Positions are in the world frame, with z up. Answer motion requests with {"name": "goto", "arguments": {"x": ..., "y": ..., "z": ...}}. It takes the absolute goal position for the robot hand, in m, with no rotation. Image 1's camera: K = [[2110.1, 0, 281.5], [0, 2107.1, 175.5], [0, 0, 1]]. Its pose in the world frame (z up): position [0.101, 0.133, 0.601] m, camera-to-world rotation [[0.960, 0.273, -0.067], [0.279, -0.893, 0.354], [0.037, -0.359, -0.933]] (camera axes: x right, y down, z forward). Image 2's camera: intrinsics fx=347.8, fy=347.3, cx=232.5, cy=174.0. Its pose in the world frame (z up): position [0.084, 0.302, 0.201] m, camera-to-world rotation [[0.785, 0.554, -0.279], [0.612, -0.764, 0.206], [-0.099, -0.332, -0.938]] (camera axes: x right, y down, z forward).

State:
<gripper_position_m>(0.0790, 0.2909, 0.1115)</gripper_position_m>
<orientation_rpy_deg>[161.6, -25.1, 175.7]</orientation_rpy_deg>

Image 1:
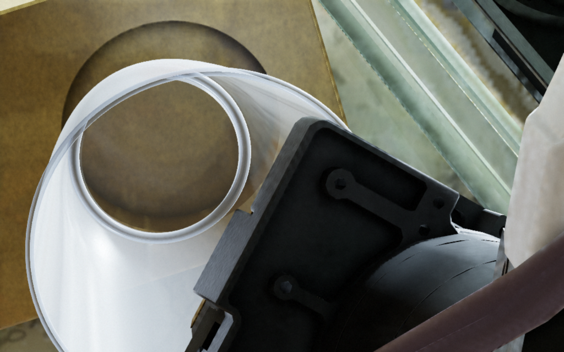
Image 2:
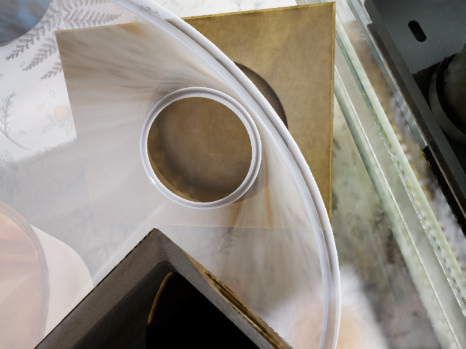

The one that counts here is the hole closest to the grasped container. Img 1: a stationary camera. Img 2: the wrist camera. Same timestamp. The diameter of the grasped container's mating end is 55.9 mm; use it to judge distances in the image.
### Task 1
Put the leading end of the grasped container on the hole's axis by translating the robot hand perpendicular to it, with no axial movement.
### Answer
{"name": "goto", "arguments": {"x": 0.0808, "y": 0.2969, "z": 0.1151}}
